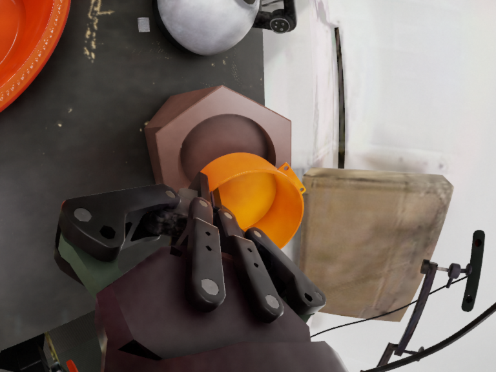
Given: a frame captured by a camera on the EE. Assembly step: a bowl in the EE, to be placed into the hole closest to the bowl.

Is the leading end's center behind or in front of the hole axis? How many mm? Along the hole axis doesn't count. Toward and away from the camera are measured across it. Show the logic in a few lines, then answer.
Leading end at (235, 195), hole at (227, 163)
Gap along the axis ≈ 13.6 mm
Pushed straight in, it lands at (233, 188)
Its miss has a component of 25.2 px away from the viewer
Scale that way ≈ 1.05 px/mm
Offset = 25.2 / 1.05 = 24.0 mm
Answer: behind, 24.0 mm
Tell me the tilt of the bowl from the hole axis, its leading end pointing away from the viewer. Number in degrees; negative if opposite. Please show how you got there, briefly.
If it were straight, the bowl would be seen about 27° from end-on
It's seen about 34° from end-on
Its back end leans 34 - 27 = 7° away from the viewer, so its leading end points toward the viewer
Answer: -7
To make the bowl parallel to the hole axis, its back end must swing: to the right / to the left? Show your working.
Leading end at (235, 195)
30 mm back along its center line: (245, 214)
If it were straight, that would be at (240, 212)
The difference has a component of 4.0 px to the right
At about 1.34 px/mm, that's 4.0 / 1.34 = 3.0 mm
Its back end leans asin(3.0 / 30) = 6° that way, so its leading end points to the left
Answer: left
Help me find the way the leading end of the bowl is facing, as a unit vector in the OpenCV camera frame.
[-0.31, -0.46, 0.83]
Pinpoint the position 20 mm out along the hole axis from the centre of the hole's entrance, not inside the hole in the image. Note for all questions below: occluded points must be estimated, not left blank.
(230, 171)
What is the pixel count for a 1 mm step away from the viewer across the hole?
1.1
